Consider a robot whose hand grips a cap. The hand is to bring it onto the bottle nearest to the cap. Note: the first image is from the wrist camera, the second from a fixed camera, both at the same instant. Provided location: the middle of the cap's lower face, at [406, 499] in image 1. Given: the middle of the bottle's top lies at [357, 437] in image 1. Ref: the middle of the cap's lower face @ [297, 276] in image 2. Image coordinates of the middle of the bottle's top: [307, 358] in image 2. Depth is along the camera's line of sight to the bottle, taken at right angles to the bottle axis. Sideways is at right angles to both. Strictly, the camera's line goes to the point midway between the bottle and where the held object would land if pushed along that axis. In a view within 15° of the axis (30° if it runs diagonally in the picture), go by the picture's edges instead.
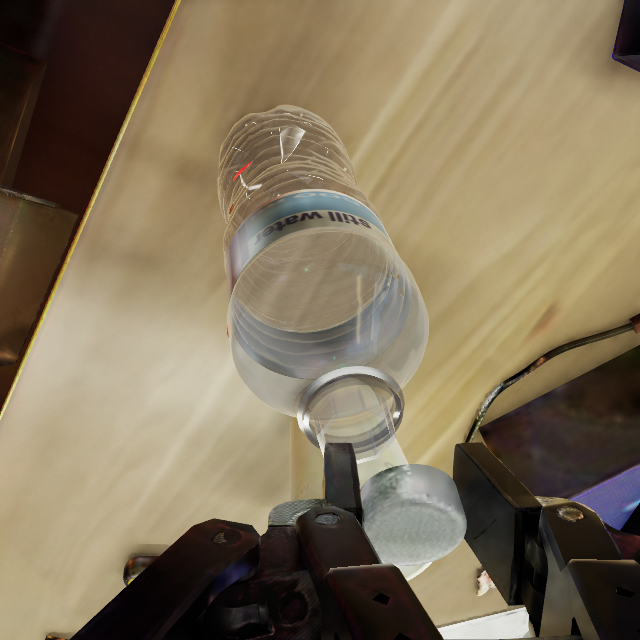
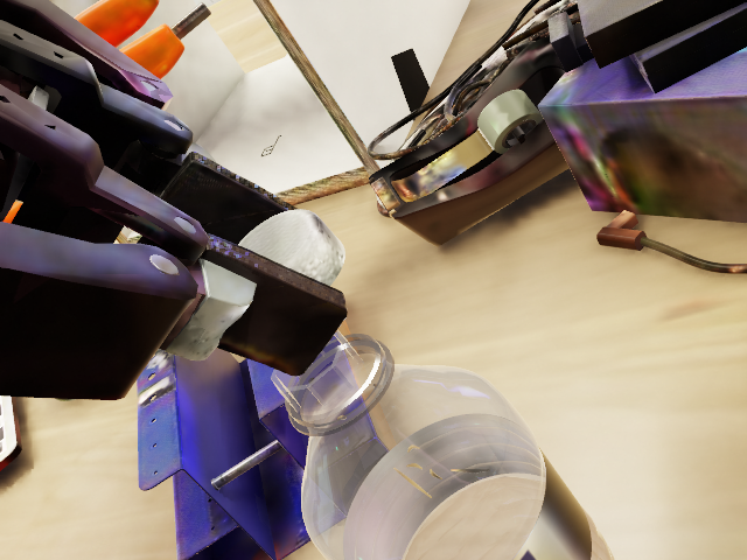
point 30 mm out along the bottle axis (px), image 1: [382, 534]
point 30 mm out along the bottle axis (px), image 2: [234, 270]
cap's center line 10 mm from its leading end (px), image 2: [275, 247]
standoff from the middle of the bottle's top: 14.8 mm
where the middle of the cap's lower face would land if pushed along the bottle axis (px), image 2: [330, 318]
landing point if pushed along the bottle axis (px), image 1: [393, 455]
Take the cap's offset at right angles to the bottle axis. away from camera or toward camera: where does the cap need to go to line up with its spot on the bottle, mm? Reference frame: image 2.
toward camera, 8.0 mm
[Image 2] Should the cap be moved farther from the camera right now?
No
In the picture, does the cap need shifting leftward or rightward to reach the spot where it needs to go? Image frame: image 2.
It needs shifting leftward.
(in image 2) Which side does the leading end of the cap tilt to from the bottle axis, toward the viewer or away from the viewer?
away
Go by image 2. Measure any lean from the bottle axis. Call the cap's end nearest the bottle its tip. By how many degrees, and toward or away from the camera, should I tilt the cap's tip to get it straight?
4 degrees, toward the camera.
